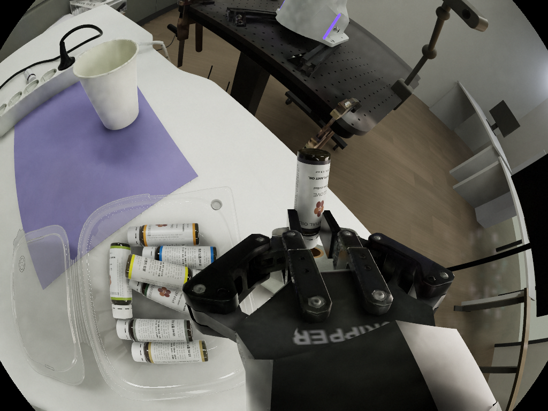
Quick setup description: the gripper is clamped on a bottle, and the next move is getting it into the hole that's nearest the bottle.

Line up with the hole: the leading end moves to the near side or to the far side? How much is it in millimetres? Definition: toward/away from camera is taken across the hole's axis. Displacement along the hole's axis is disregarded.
Can't tell exactly from this view: somewhere between 1.0 mm to the far side and 11.0 mm to the far side. A closer look or another angle would help.
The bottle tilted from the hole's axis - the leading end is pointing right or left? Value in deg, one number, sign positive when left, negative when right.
-1
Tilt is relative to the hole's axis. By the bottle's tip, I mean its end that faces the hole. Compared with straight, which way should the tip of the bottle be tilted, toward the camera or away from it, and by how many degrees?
Toward the camera, 17°
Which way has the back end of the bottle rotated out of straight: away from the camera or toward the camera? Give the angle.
Toward the camera, 17°
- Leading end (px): [305, 242]
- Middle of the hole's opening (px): [307, 251]
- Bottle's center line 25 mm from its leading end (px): [307, 217]
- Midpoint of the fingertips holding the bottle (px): [307, 220]
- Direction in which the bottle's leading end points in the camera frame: [-0.02, 0.88, 0.47]
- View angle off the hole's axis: 68°
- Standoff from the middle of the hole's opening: 10.1 mm
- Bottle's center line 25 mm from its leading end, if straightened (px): [308, 213]
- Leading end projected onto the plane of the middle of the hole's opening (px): [303, 252]
